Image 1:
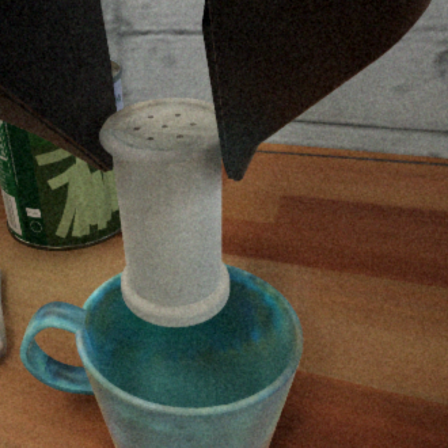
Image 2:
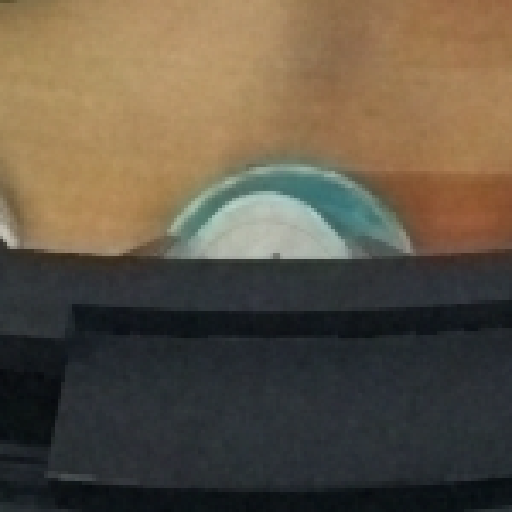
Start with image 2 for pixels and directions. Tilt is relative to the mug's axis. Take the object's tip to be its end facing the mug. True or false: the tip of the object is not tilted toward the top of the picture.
False
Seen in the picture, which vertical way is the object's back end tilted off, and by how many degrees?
Down, 5.4°
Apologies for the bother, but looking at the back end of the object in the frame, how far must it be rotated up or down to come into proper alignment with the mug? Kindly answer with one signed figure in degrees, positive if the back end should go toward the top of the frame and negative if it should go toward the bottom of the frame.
+5.4°
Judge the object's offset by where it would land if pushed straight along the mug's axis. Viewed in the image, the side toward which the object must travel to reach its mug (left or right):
Right
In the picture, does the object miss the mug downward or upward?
It misses upward in the picture.
